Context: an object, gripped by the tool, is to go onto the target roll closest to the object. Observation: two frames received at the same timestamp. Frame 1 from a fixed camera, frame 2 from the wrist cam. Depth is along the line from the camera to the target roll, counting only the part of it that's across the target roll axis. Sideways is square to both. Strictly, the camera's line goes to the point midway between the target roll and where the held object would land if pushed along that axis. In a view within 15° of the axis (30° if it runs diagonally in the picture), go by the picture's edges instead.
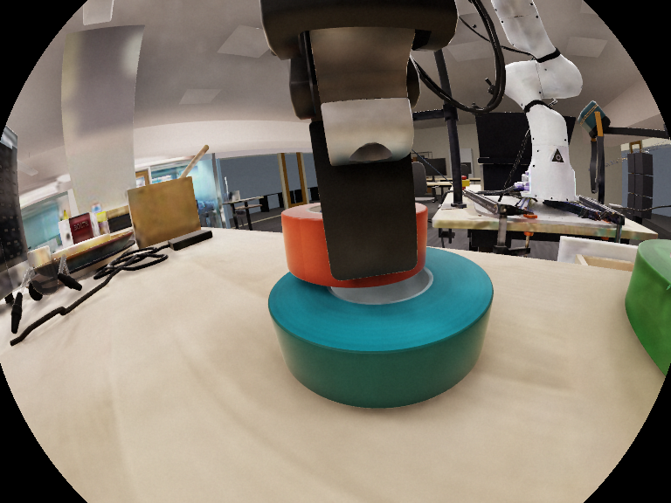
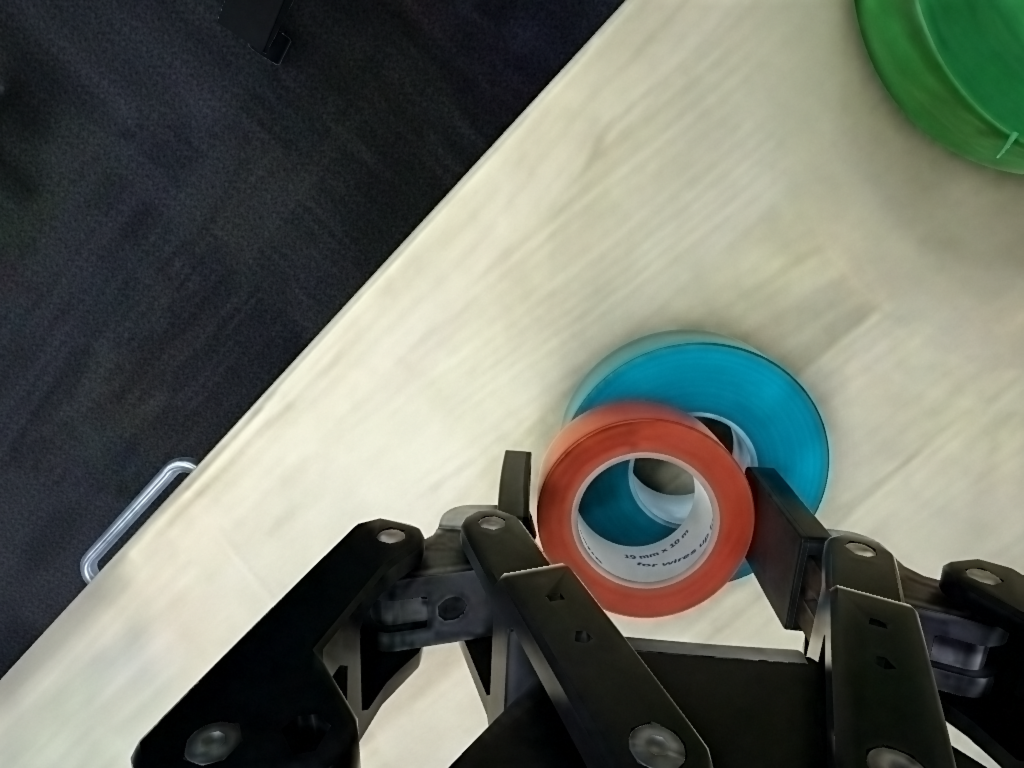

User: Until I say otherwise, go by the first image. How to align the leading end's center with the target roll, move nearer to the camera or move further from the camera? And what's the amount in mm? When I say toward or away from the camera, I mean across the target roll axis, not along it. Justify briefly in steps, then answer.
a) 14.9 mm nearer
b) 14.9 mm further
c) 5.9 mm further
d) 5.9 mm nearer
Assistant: The first image: leading end at [357, 258], target roll at [379, 276]
The second image: leading end at [633, 490], target roll at [692, 472]
Let g be the gap along the axis, d the offset away from the first image's camera, and s the offset to the right in the first image
s ≈ -7.4 mm
In the first image it looks 7.5 mm out along the axis: 0.92 g + 0.4 d + 0.02 s = 7.5
In the second image it looks -16.3 mm across the axis (right is positive): -0.79 d + 0.61 s = -16.3
Solving: g = 1.8 mm, d = 14.9 mm
Answer: a
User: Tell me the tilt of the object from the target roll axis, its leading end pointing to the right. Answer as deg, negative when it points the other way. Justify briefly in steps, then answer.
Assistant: Leading end at [357, 258]
10 mm back along its center line: [356, 232]
If it were straight, that would be at [354, 232]
The difference has a component of 1.7 px to the right
At about 2.71 px/mm, that's 1.7 / 2.71 = 0.6 mm
Its tail end leans asin(0.6 / 10) = 3° that way, so its leading end points to the left
Answer: -3
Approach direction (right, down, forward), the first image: [0.12, 0.95, 0.29]
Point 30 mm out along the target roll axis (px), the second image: [720, 526]
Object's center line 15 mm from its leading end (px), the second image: [641, 513]
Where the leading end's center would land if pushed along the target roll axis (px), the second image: [632, 487]
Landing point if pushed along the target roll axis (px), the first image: [357, 262]
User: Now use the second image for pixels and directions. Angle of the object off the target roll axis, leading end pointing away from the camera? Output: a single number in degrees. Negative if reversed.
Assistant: 3
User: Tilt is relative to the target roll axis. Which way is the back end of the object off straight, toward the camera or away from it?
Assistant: Toward the camera, by 3°.
